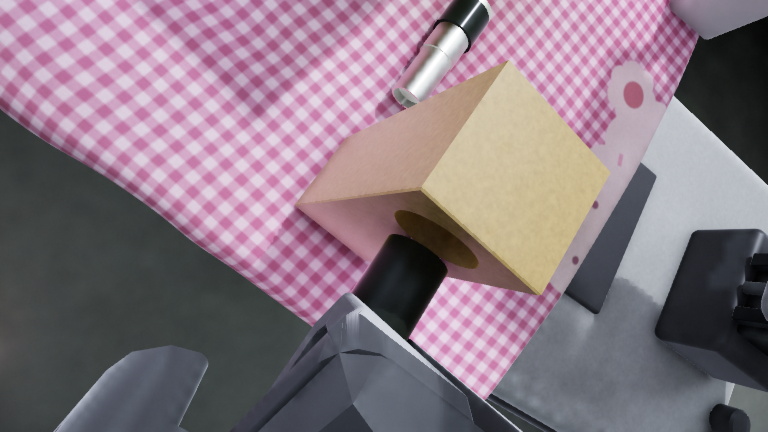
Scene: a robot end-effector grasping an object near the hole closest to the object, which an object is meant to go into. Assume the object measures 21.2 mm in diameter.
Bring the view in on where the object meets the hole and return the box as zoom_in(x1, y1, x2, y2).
zoom_in(350, 180, 520, 350)
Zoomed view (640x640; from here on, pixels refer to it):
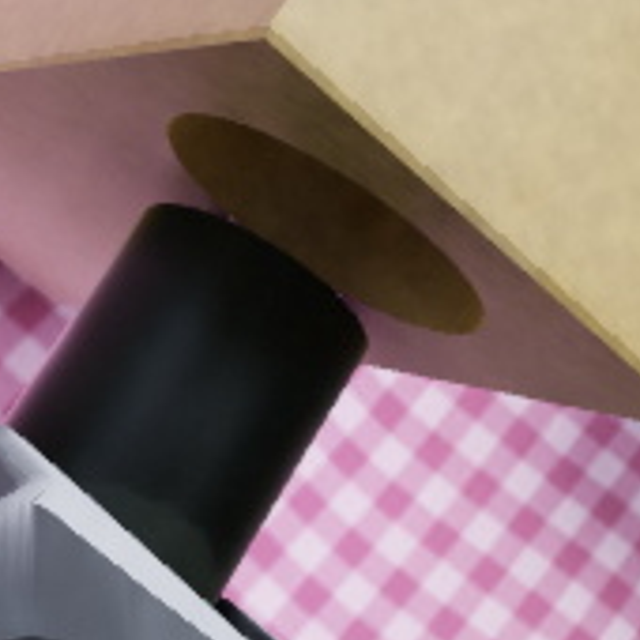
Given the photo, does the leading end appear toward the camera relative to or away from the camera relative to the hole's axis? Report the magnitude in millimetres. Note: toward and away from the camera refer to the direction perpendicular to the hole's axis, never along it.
18 mm away
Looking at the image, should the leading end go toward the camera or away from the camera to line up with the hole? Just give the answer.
toward
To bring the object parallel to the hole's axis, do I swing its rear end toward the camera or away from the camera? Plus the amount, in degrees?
5.4° away
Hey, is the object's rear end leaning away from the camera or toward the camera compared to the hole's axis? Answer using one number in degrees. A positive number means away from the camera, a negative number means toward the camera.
-5.4
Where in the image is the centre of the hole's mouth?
[321, 226]
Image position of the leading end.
[253, 284]
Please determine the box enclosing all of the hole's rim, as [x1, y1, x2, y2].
[167, 112, 485, 334]
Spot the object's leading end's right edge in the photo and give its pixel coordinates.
[364, 355]
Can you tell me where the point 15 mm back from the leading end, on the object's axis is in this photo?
[155, 437]
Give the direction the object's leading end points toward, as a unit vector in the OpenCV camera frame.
[0.53, -0.77, 0.35]
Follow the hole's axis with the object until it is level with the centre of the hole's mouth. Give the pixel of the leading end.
[266, 264]
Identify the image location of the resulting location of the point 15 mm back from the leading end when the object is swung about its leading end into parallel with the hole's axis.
[150, 438]
